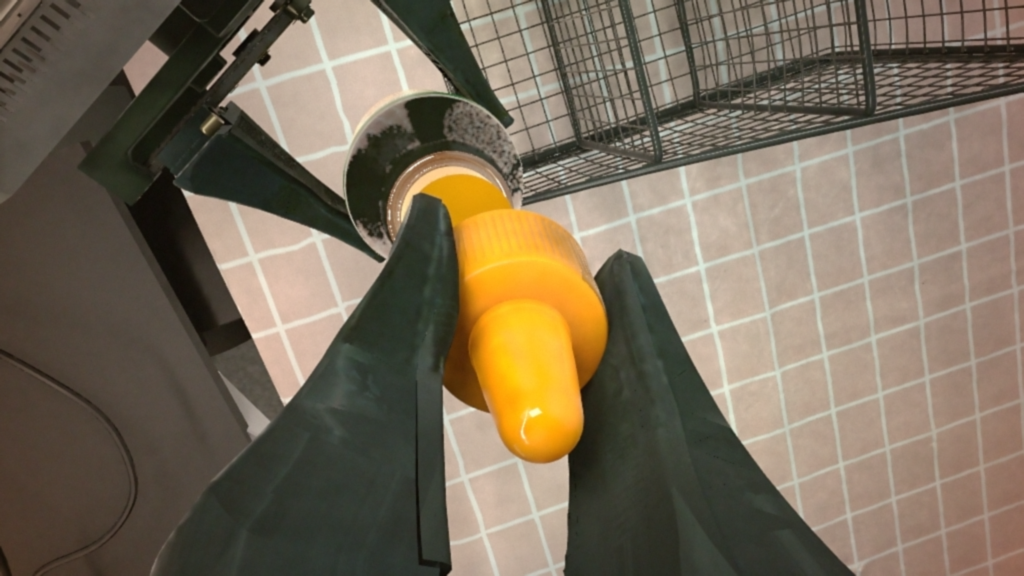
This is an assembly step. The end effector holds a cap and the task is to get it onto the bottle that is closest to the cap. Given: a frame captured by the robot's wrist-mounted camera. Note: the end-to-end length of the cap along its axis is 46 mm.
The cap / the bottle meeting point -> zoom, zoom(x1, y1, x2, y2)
zoom(220, 0, 680, 460)
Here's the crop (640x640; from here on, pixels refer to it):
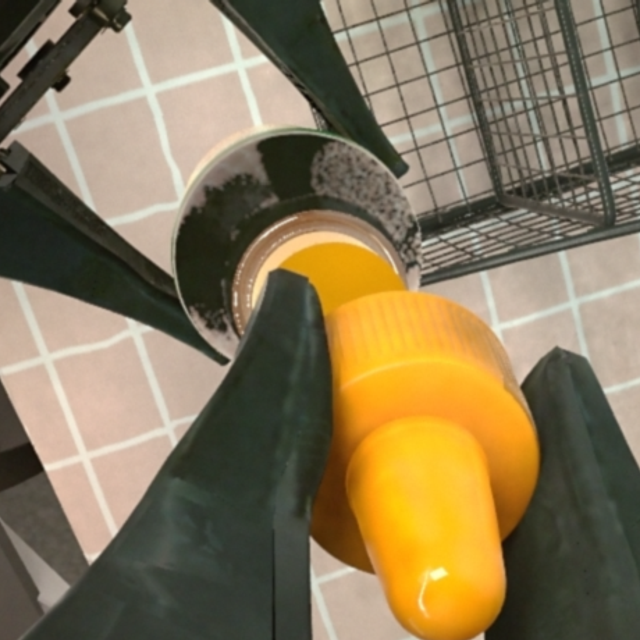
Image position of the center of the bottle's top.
(334, 320)
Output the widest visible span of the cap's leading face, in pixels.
239
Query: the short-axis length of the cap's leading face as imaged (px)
213
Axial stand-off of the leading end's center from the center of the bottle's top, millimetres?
Hard to tell when looking along the axis: about 26 to 44 mm. A look from the side would help.
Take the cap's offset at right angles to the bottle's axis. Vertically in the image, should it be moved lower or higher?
Higher
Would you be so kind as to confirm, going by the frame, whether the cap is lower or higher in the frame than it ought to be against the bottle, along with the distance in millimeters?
Lower, 5 mm
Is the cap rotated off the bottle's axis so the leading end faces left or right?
right
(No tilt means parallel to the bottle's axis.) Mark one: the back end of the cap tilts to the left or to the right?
left
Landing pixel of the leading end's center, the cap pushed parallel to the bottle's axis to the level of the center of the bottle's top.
(361, 347)
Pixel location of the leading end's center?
(397, 402)
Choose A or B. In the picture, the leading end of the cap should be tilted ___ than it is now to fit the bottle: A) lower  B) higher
A
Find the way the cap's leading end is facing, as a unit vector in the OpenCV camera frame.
[-0.12, -0.44, 0.89]
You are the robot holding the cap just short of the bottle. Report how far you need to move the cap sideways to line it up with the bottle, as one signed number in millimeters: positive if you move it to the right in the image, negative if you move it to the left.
-4 mm
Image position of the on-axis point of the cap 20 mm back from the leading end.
(415, 477)
